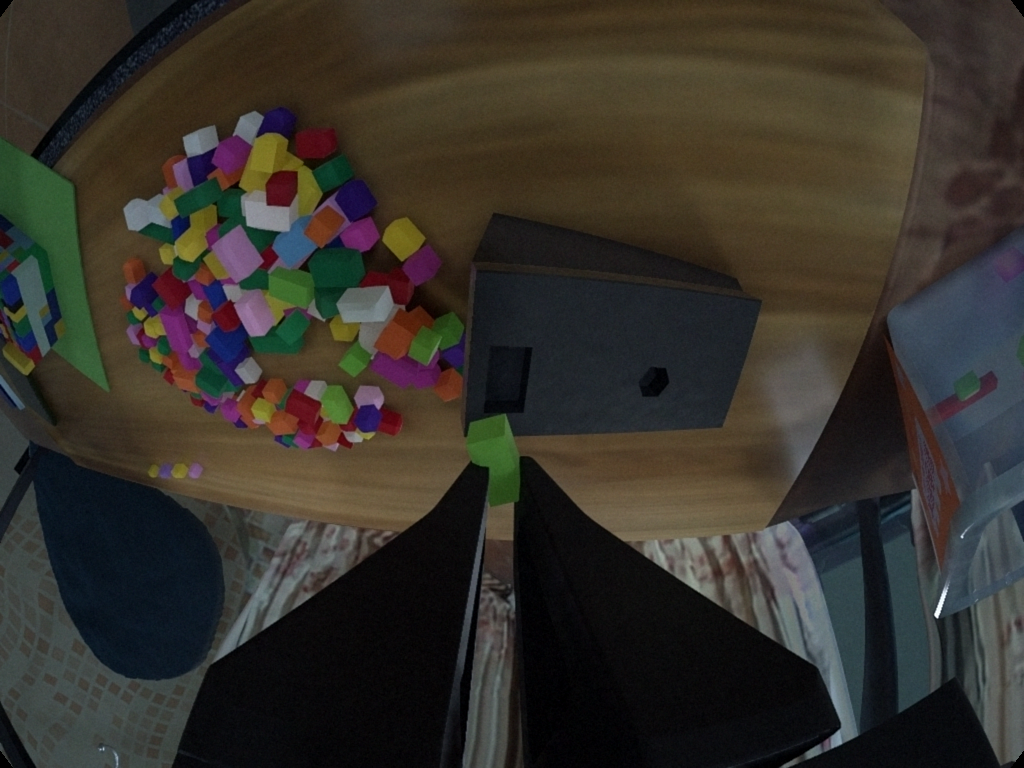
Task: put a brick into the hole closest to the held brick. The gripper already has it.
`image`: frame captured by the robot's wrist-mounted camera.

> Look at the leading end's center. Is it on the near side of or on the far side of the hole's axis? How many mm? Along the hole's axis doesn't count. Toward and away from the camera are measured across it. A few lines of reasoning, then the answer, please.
Leading end at (498, 449), hole at (507, 381)
Gap along the axis ≈ 19.9 mm
Pushed straight in, it lands at (485, 404)
Its miss has a component of 15.0 px to the far side
Scale that way ≈ 3.36 px/mm
Offset = 15.0 / 3.36 = 4.5 mm
=> 4.5 mm to the far side
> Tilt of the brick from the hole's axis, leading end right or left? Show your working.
Leading end at (498, 449)
10 mm back along its center line: (497, 474)
If it were straight, that would be at (507, 477)
The difference has a component of 8.4 px left
At about 4.92 px/mm, that's 8.4 / 4.92 = 1.7 mm
Its back end leans asin(1.7 / 10) = 10° that way, so its leading end points right
=> right
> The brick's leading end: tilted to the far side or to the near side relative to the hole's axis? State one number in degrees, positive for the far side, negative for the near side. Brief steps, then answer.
Leading end at (498, 449)
10 mm back along its center line: (497, 474)
If it were straight, that would be at (507, 477)
The difference has a component of 5.5 px to the near side
At about 3.73 px/mm, that's 5.5 / 3.73 = 1.5 mm
Its back end leans asin(1.5 / 10) = 9° that way, so its leading end points to the far side
=> 9
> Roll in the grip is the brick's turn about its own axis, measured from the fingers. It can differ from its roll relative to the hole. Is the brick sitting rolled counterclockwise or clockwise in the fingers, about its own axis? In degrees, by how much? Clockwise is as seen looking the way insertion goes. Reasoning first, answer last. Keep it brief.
Across its leading end, its midline runs from (481, 453) to (515, 445)
Square in the fingers, that would run from (480, 447) to (516, 450)
So it's rolled about 21° counterclockwise
=> 21° counterclockwise
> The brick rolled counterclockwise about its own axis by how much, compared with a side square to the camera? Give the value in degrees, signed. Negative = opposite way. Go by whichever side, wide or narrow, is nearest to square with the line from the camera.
20
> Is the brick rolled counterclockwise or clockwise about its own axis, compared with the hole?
counterclockwise
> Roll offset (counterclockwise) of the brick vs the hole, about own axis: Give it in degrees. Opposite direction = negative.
22
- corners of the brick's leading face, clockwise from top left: (470, 422), (505, 413), (525, 474), (492, 481)
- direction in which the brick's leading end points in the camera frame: [0.01, -0.38, 0.93]
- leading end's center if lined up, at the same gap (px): (525, 422)
